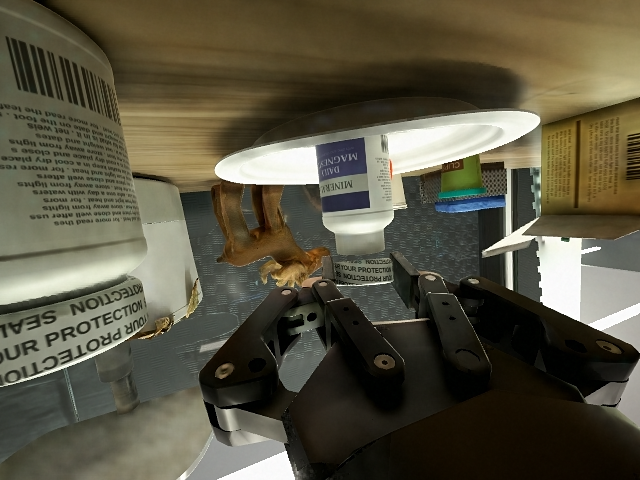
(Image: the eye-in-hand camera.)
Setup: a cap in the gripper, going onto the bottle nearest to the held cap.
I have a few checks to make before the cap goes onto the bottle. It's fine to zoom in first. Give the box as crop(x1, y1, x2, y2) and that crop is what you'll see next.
crop(310, 200, 410, 300)
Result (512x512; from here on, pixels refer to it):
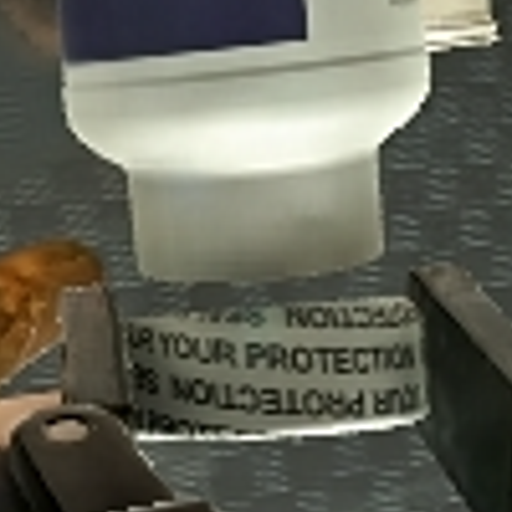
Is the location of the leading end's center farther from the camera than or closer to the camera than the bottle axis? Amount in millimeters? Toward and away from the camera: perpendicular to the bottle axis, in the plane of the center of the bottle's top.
Can't tell exactly from this view: probably between 7 mm closer and 9 mm farther. I'd look again from closer, or from another side.
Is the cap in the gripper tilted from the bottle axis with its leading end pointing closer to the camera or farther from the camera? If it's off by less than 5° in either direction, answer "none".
farther
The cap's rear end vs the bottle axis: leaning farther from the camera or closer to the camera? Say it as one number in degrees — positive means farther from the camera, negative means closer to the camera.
-13
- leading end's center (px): [263, 308]
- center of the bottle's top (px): [258, 259]
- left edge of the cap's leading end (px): [117, 320]
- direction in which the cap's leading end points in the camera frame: [-0.08, -0.99, 0.11]
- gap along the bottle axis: 7 mm
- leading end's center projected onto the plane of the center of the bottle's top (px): [259, 259]
